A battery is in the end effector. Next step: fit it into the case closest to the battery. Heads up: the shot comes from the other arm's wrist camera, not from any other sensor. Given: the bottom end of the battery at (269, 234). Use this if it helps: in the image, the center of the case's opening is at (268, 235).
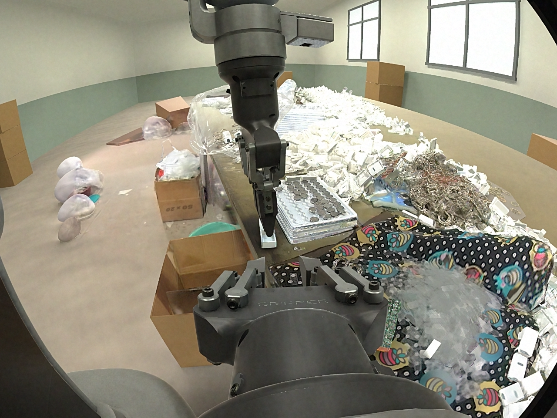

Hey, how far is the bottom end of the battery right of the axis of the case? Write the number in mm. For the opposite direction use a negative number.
+2.3
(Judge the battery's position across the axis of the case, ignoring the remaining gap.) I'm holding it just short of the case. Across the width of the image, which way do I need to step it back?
To the left.
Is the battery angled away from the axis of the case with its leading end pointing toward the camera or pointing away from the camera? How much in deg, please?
Can't tell exactly from this view: probably between 24 deg toward and 7 deg away. I'd look again from closer, or from another side.
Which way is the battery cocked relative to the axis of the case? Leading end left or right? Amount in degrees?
Unclear from this view: probably between 14 deg left and 17 deg right. I'd look again from closer, or from another side.
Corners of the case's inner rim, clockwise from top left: (261, 230), (273, 229), (275, 241), (262, 241)
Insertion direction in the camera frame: [0.00, 0.86, 0.50]
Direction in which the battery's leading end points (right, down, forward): [0.11, 0.91, 0.39]
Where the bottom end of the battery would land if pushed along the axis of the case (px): (269, 236)
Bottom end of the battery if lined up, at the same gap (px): (268, 233)
